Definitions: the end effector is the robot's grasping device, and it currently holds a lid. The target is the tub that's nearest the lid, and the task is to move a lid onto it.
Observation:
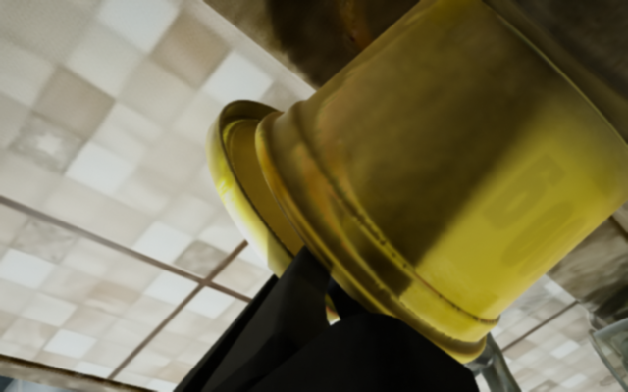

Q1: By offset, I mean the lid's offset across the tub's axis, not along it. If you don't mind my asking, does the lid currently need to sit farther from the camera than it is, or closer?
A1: closer

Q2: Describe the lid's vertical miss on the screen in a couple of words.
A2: Too far up

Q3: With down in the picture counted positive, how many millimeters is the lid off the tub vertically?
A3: -14.4 mm
